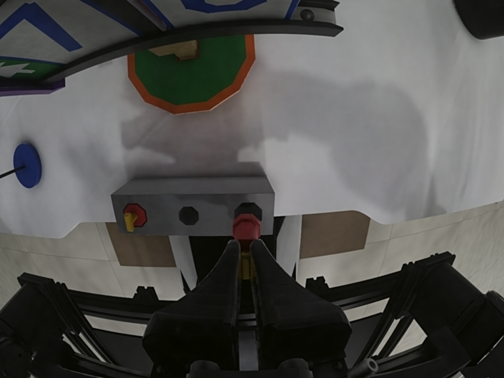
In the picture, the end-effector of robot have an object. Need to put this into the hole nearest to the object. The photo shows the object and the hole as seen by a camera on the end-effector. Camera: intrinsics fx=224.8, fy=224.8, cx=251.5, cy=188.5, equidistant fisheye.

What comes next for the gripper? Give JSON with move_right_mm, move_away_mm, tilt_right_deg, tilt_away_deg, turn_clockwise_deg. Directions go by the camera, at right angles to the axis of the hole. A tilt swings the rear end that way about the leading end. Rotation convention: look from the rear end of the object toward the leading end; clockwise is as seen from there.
{"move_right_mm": 2.2, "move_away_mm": -1.7, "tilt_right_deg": 3, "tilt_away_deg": 5, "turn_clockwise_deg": 0}
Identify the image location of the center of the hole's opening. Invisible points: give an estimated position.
[248, 215]
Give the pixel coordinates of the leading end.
[246, 225]
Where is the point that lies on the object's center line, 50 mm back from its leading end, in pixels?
[246, 264]
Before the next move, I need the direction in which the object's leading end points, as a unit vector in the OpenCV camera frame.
[-0.02, -0.25, 0.97]
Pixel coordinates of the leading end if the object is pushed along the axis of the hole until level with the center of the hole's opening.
[245, 217]
